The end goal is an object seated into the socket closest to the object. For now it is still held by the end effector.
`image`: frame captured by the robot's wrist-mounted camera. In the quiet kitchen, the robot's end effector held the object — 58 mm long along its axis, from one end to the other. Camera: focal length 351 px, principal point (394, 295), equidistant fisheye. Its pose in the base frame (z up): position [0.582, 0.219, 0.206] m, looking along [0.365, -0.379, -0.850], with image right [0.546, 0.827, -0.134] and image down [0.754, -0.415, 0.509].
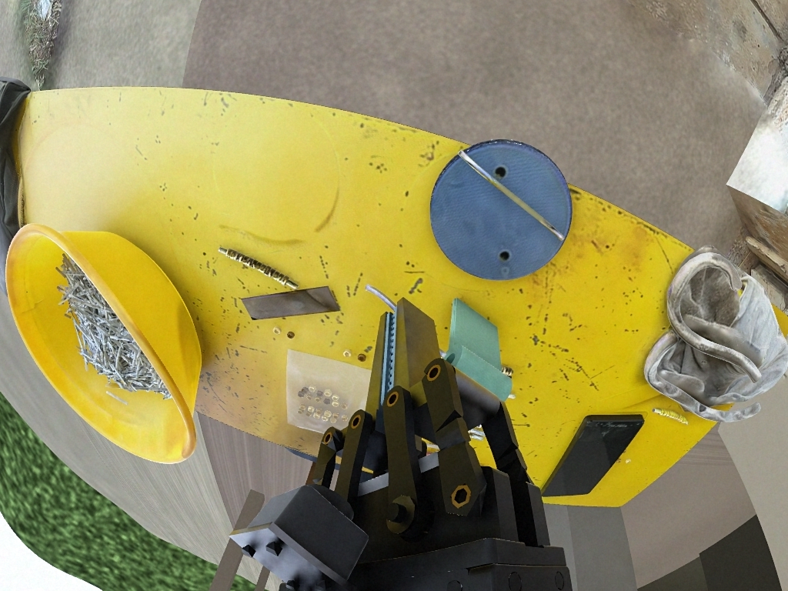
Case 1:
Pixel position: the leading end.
(445, 356)

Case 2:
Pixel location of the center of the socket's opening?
(449, 360)

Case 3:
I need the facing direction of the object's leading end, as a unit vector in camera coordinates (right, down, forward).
[0.72, 0.69, 0.08]

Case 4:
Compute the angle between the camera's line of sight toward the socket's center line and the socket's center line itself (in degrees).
65°

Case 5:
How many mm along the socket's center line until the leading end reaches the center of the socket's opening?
3 mm

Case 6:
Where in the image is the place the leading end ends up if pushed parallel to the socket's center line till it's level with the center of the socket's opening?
(449, 358)

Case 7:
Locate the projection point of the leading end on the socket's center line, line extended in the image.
(445, 357)

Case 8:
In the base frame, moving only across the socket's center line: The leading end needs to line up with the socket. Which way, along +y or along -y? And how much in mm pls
0 mm

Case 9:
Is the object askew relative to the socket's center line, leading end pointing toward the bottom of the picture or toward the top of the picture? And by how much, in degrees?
Down, 10°

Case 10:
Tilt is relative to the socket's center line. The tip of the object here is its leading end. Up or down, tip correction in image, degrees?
Up 10°

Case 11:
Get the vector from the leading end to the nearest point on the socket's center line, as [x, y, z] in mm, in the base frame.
[-0.2, 0.5, 1.5]

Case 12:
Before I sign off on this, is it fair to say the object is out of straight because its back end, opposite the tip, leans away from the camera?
Yes

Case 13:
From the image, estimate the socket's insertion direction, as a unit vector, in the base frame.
[0.93, 0.36, 0.00]

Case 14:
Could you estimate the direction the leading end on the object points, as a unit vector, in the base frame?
[0.94, 0.28, 0.18]
